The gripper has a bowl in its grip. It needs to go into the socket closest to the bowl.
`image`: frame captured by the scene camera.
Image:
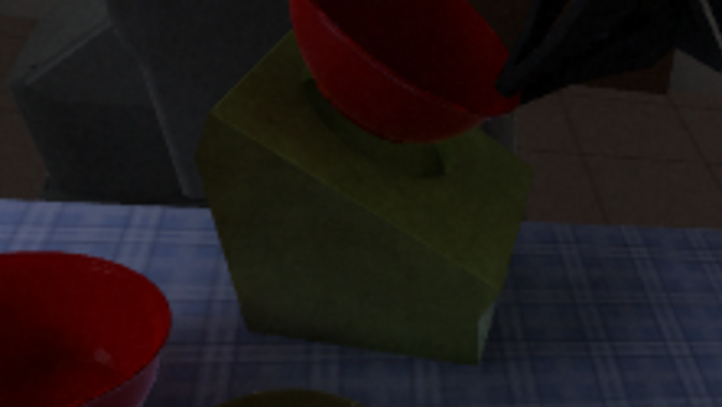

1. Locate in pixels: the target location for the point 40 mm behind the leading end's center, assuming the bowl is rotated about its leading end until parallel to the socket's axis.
(405, 30)
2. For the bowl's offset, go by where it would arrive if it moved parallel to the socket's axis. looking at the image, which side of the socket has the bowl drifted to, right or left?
left
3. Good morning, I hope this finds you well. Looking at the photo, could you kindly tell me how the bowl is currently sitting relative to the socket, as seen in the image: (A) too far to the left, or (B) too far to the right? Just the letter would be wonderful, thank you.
A
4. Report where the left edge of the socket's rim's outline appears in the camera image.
(304, 67)
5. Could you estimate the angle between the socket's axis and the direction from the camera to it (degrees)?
59 degrees
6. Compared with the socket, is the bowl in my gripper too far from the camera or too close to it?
It's too close to the camera.
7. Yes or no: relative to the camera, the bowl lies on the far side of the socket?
No
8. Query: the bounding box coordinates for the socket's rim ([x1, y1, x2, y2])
[302, 57, 454, 178]
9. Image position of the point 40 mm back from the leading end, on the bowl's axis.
(406, 31)
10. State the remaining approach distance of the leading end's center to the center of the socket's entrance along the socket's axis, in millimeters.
14.5 mm
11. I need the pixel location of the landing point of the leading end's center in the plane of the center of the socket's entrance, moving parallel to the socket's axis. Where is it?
(360, 122)
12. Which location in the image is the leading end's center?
(371, 99)
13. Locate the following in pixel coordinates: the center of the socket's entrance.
(383, 118)
